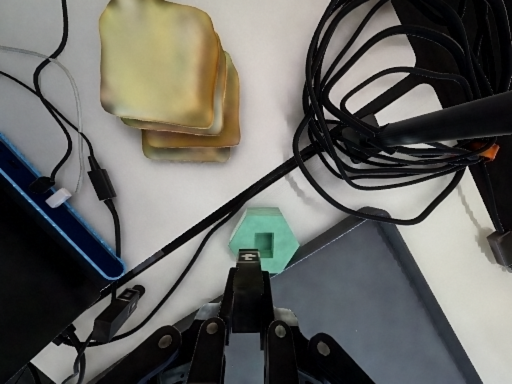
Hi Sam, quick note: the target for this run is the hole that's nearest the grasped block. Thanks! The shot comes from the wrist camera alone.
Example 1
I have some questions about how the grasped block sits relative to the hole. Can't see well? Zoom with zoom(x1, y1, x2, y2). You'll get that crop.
zoom(150, 180, 300, 330)
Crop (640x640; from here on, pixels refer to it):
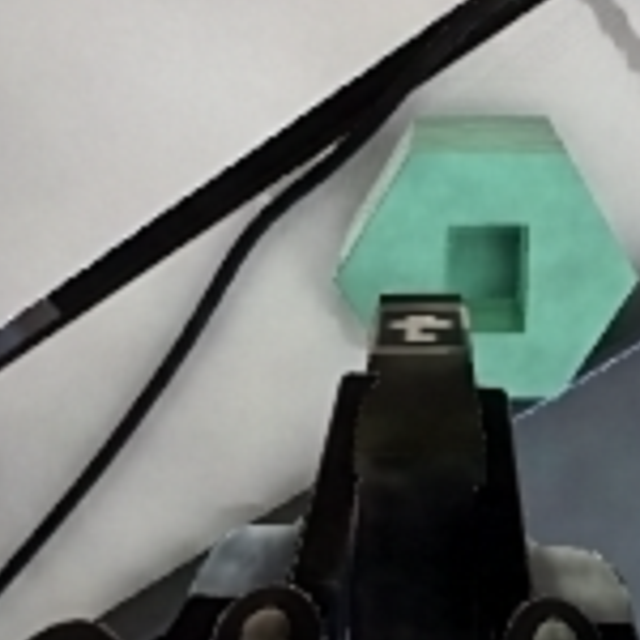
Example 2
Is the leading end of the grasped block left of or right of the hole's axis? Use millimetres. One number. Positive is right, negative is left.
-18.2
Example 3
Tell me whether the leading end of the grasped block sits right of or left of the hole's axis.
Left
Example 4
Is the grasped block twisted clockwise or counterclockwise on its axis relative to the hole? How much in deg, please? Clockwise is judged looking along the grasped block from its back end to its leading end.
1 degree clockwise
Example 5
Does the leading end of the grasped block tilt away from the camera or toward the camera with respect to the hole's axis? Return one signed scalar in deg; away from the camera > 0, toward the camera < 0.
6
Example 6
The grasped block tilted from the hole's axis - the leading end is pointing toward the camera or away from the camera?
Away
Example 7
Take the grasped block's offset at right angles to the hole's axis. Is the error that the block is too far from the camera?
No
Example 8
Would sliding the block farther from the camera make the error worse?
No
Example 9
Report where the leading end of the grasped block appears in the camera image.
(420, 333)
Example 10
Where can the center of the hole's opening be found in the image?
(486, 280)
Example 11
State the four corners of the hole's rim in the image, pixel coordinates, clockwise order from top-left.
(446, 224), (529, 224), (526, 334), (445, 334)
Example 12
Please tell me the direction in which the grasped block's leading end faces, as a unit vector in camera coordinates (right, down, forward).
[-0.04, -0.06, 1.00]
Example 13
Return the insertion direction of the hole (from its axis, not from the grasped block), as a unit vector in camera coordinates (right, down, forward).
[-0.02, -0.17, 0.98]
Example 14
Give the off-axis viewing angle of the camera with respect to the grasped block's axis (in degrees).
26
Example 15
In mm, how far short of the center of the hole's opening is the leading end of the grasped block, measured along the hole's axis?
Can't tell exactly at this size: about 22 to 45 mm. A closer look would settle it.
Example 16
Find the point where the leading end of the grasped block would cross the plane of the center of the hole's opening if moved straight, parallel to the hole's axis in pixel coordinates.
(424, 255)
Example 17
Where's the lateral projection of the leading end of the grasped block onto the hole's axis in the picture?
(497, 363)
